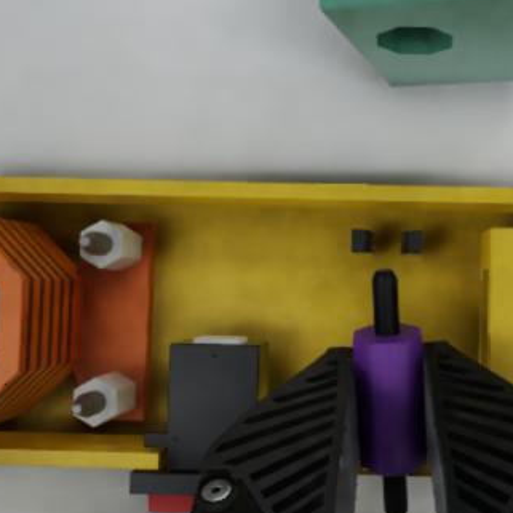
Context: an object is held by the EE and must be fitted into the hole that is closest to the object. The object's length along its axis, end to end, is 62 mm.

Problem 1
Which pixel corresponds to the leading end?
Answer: (384, 270)
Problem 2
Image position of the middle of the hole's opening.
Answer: (414, 41)
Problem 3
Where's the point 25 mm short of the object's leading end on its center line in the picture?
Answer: (389, 373)
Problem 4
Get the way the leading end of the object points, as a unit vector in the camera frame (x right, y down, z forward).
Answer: [-0.05, -0.98, -0.19]
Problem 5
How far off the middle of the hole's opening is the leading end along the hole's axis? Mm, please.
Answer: 53.7 mm
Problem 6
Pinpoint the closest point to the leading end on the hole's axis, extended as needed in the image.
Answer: (407, 270)
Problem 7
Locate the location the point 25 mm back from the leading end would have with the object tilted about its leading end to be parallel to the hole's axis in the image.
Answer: (380, 379)
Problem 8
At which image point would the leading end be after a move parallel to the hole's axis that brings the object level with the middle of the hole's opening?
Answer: (391, 40)
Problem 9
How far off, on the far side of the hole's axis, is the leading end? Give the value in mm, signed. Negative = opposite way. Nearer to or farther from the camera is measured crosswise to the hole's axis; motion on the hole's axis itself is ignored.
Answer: -0.5
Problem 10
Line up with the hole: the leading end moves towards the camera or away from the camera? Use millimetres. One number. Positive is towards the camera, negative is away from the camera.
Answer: -0.5
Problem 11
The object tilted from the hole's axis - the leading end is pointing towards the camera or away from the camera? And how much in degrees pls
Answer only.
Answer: 14 deg towards
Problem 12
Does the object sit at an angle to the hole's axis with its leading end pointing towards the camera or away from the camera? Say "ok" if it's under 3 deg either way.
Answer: towards
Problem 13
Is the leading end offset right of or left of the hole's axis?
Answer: left
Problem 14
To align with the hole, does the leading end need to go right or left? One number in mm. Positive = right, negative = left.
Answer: 5.4
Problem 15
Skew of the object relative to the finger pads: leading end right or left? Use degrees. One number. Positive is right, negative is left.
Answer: 0
